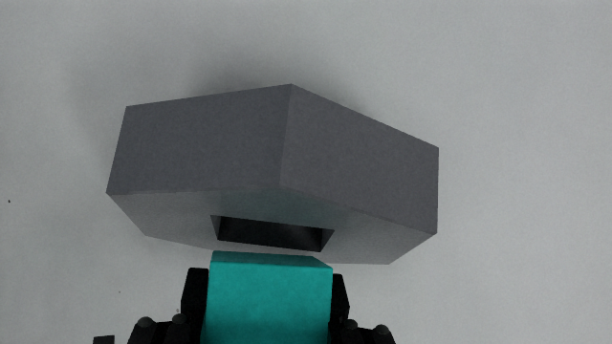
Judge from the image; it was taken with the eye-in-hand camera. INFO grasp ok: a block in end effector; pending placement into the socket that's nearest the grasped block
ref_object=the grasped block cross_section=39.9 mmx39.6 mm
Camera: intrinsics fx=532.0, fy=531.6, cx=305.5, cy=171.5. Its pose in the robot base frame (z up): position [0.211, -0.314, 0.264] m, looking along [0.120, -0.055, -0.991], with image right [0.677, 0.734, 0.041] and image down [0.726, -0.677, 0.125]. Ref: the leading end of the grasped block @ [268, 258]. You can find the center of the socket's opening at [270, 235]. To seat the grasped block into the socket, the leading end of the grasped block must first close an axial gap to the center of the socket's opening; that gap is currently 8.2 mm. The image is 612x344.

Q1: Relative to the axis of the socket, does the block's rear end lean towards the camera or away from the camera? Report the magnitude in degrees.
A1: Away, 15°

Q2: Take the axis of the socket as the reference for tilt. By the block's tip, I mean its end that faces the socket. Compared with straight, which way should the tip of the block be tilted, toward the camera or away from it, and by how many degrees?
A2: Away from the camera, 15°

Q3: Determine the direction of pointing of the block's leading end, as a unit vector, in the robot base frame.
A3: [-0.67, 0.72, -0.19]

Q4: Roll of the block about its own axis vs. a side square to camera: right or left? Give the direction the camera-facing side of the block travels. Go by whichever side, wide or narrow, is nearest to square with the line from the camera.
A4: Right

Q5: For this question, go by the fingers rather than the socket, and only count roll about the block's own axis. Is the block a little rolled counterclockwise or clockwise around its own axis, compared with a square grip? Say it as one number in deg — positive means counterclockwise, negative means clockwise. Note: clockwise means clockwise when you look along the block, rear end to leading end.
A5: -2

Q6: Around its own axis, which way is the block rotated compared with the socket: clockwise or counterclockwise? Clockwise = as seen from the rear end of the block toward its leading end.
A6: Clockwise

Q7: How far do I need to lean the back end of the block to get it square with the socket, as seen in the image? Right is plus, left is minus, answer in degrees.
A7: -3°

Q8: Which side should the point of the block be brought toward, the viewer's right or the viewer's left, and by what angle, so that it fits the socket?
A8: The viewer's right, 3°

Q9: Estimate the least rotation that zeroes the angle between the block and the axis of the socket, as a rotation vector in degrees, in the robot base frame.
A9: [-11, -11, -3]

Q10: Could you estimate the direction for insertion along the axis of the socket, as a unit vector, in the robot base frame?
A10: [-0.57, 0.69, -0.44]

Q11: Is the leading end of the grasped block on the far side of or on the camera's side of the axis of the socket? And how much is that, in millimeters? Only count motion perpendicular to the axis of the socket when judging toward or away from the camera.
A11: 0.0 mm

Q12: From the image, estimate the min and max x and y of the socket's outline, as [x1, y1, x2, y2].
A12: [209, 214, 335, 252]

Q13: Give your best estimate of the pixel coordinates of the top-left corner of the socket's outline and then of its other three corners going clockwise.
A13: [209, 214], [335, 229], [320, 252], [217, 240]

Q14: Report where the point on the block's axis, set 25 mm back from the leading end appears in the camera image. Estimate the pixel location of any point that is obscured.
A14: [262, 329]

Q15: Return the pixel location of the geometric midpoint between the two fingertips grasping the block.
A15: [265, 295]

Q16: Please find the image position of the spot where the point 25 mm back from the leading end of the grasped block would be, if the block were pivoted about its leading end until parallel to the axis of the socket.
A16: [258, 330]

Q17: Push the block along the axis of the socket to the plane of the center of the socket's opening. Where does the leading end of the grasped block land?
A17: [270, 235]
